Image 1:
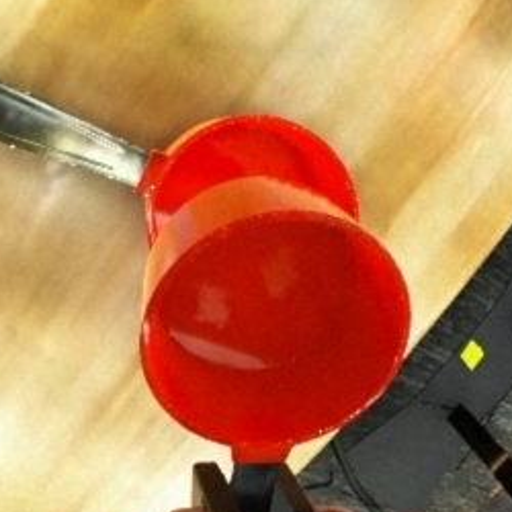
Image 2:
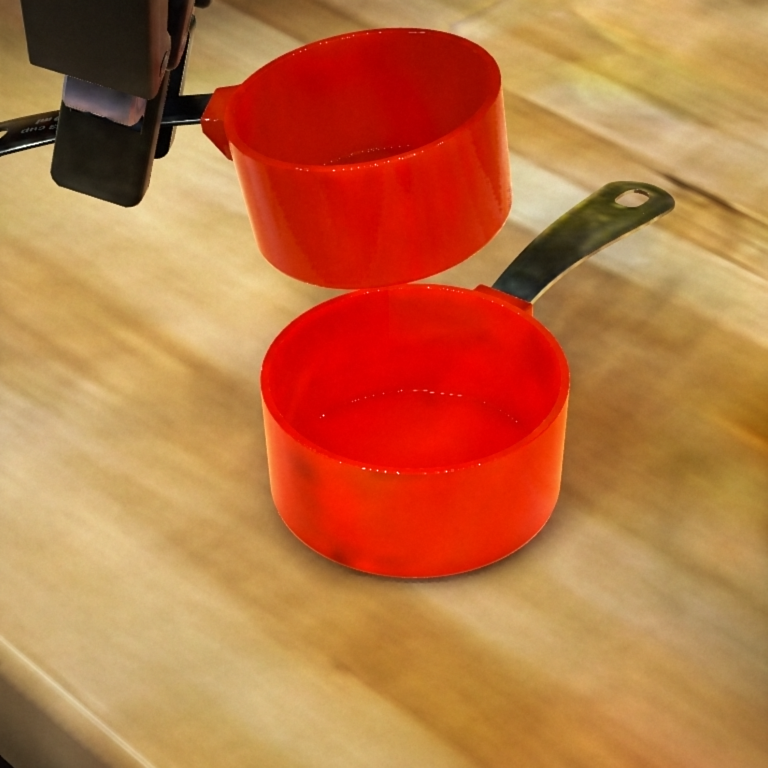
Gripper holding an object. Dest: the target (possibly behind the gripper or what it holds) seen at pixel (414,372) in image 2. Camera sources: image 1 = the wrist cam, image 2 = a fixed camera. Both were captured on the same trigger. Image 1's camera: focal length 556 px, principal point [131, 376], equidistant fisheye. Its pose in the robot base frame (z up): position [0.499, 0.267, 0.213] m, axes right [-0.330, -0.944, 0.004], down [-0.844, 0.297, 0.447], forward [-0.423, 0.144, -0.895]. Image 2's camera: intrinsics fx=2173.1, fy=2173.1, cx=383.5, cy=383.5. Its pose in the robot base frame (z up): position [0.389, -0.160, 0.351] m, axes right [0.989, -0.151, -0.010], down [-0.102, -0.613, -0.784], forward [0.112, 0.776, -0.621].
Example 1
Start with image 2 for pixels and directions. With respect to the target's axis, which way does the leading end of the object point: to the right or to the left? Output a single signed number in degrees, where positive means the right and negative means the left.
9
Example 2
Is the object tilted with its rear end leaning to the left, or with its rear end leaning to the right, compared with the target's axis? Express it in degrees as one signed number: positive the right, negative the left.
-9
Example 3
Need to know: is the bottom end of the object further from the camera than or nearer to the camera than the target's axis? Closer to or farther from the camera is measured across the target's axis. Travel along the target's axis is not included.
Further
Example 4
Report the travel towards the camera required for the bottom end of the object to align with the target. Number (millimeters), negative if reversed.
9.6
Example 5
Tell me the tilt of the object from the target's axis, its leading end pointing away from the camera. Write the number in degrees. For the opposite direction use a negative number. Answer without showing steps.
-2
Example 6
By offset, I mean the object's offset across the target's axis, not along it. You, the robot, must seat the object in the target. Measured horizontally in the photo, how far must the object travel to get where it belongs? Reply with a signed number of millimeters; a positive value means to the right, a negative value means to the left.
+6.9 mm
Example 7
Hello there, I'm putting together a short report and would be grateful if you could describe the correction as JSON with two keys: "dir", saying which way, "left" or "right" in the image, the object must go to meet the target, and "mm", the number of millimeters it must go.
{"dir": "right", "mm": 6.9}
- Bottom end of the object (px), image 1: [255, 282]
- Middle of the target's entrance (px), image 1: [257, 225]
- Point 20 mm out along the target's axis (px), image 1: [272, 238]
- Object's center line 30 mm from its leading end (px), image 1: [280, 341]
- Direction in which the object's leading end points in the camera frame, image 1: [0.00, -0.58, 0.82]
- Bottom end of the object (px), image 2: [383, 219]
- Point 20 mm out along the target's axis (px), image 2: [414, 304]
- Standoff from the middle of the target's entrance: 37.2 mm
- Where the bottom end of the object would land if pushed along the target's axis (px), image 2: [385, 348]
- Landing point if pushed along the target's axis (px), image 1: [231, 249]
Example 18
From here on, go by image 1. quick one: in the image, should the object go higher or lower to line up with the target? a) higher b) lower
a
